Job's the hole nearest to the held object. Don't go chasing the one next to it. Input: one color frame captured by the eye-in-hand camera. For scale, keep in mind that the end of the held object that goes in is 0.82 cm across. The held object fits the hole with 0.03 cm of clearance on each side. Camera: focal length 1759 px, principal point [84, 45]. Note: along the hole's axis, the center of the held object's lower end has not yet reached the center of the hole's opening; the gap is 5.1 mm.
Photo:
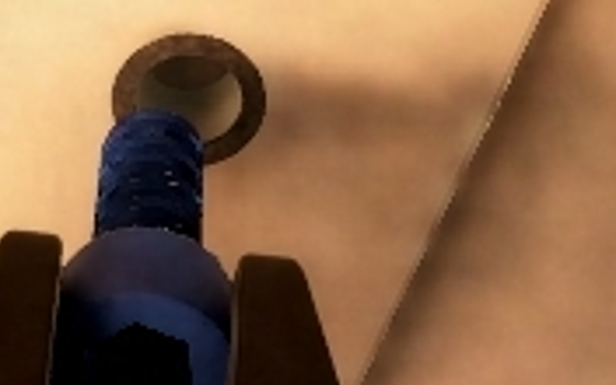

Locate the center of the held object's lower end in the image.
[152, 153]
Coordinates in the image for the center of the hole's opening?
[188, 102]
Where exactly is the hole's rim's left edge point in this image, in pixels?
[133, 101]
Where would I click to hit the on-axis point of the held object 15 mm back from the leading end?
[147, 262]
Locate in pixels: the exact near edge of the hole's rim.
[189, 54]
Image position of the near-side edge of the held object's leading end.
[152, 108]
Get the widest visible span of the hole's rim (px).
108
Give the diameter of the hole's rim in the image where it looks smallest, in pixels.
93
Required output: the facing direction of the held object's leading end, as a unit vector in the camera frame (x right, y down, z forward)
[0.06, -0.47, 0.88]
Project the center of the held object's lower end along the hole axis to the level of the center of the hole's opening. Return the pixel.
[153, 121]
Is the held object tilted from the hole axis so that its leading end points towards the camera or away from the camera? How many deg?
0°
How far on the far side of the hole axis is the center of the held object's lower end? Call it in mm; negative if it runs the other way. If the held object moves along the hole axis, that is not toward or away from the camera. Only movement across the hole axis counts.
1.8
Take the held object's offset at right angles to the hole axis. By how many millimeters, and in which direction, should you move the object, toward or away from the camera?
1.8 mm toward the camera
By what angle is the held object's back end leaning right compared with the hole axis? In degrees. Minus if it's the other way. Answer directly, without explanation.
-1
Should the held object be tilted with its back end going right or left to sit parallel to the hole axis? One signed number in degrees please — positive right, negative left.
1
